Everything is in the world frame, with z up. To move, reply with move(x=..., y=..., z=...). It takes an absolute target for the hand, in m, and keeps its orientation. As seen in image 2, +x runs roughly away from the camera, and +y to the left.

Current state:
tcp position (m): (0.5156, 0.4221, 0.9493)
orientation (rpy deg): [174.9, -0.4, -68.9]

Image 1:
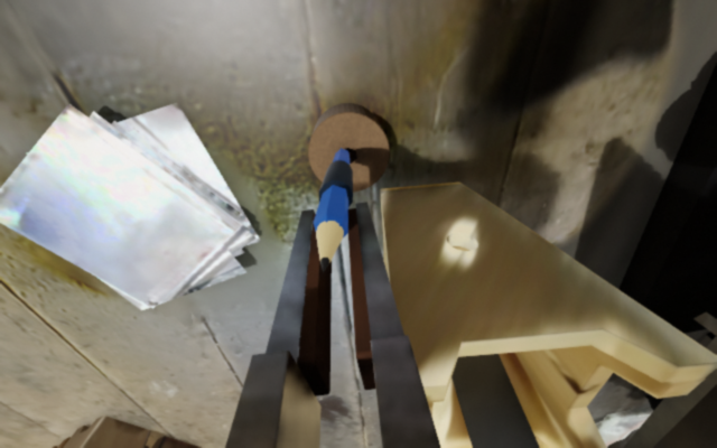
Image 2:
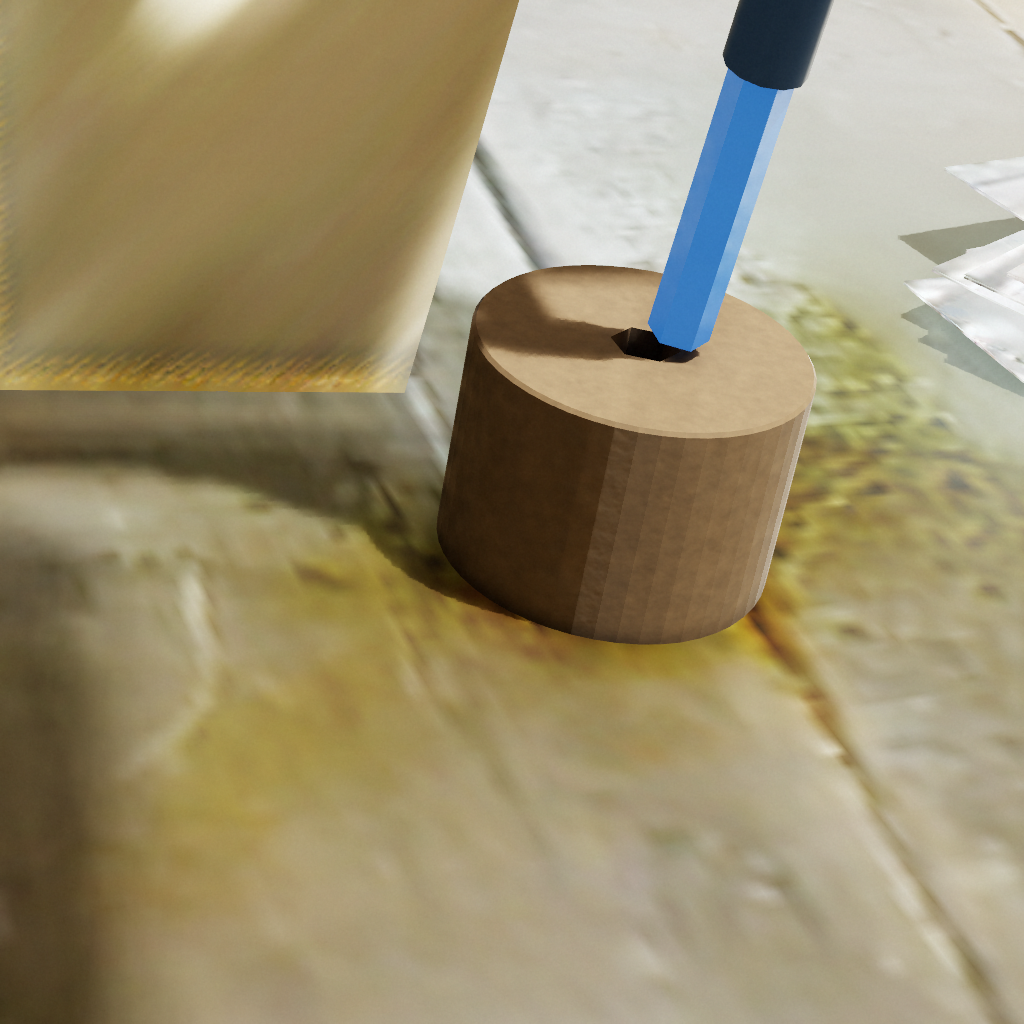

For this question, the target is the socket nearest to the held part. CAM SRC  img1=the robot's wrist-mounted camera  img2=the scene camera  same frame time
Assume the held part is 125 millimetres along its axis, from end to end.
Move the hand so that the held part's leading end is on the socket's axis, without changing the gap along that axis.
move(x=0.5156, y=0.4264, z=0.9493)
